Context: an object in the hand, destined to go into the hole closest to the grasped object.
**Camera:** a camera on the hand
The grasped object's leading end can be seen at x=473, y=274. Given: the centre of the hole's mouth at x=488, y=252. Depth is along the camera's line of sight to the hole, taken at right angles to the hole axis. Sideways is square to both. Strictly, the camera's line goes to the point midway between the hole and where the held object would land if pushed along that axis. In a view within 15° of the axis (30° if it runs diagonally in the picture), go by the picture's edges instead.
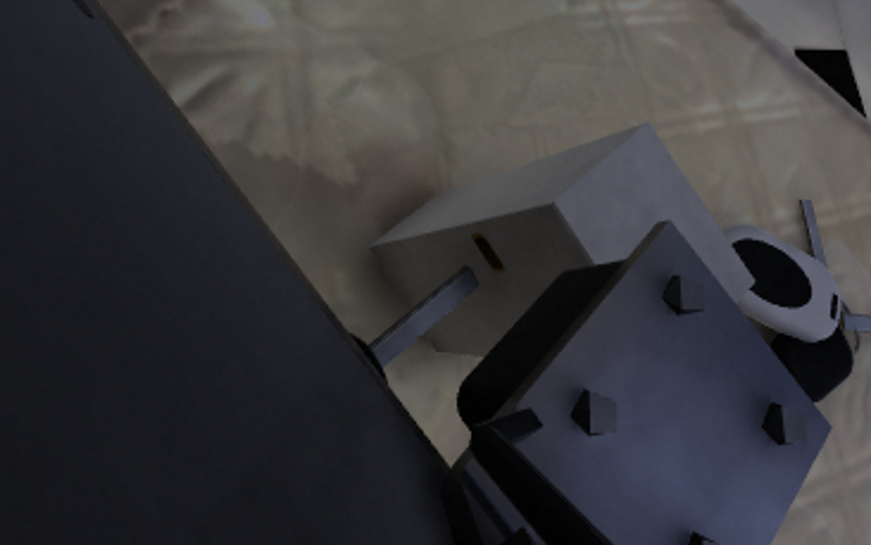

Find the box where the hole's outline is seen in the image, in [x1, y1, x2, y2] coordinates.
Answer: [474, 236, 502, 269]
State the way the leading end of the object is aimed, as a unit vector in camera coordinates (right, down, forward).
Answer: [0.77, -0.51, 0.38]
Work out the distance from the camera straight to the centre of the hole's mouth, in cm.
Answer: 17.9 cm
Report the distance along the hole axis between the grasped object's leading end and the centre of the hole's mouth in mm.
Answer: 5.0 mm
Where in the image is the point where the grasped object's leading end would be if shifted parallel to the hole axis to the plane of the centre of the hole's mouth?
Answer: x=487, y=262
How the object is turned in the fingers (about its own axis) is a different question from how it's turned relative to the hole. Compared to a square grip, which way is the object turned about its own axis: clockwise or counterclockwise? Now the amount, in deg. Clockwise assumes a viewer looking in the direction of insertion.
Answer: Hard to tell from this view: somewhere between 55° clockwise and 13° clockwise. A closer look or another angle would help.
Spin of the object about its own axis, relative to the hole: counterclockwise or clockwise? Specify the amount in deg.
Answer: Unclear from this view: somewhere between 29° clockwise and 13° counterclockwise. I'd look again from closer, or from another side.
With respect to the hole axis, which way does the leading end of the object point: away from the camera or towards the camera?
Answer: towards
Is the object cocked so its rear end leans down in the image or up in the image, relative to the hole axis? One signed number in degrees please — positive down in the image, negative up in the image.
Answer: 0
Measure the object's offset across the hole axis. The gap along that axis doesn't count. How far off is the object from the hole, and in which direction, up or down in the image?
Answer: 1.5 mm down
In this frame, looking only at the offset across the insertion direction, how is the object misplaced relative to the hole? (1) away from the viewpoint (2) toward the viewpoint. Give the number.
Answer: 1
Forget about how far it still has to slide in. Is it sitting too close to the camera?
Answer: No
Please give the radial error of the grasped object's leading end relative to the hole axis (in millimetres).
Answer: 3.8 mm
